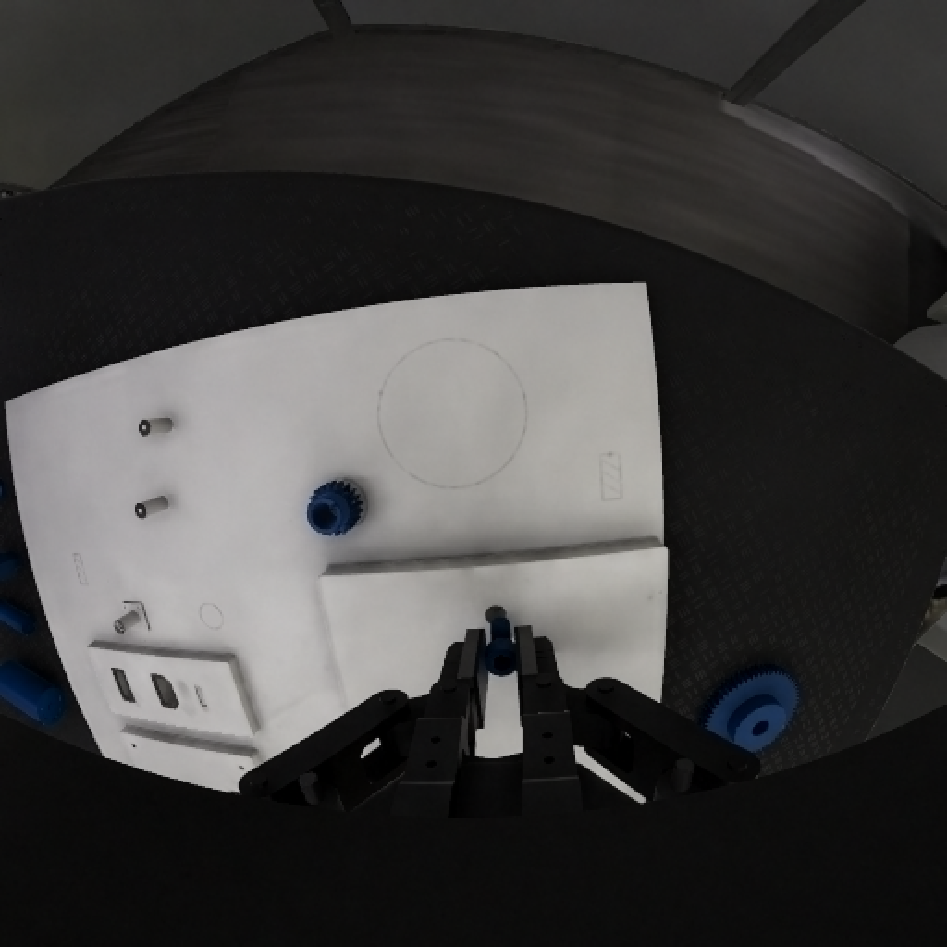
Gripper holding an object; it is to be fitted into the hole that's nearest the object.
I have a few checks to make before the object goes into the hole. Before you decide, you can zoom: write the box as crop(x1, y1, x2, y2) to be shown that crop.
crop(420, 520, 610, 710)
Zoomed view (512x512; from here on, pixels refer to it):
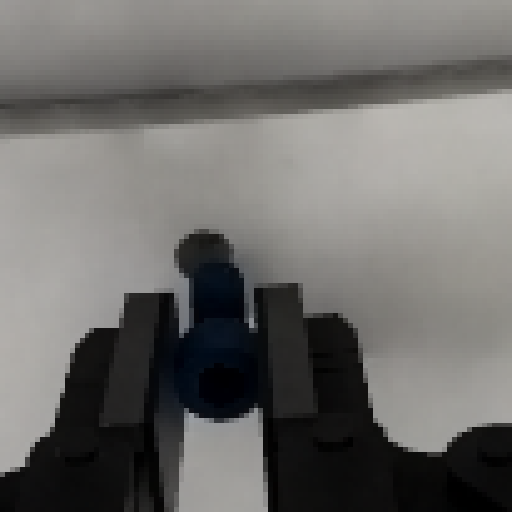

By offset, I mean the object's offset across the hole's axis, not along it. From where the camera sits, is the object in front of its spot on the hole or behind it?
behind

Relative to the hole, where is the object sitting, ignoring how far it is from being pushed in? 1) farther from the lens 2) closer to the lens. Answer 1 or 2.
1

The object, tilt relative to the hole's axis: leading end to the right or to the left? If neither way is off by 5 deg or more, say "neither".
neither

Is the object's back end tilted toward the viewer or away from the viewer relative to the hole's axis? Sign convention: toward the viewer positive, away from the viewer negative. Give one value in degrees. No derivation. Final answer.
-4

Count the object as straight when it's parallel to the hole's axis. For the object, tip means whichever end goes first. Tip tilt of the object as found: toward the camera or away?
As found, the tip is tilted 4° toward the camera.

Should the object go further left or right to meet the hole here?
left
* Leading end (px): [216, 281]
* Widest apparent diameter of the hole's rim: 57 px
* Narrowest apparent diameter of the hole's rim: 51 px
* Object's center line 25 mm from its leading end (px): [219, 370]
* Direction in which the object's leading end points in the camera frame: [0.03, -0.22, 0.97]
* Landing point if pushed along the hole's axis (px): [216, 280]
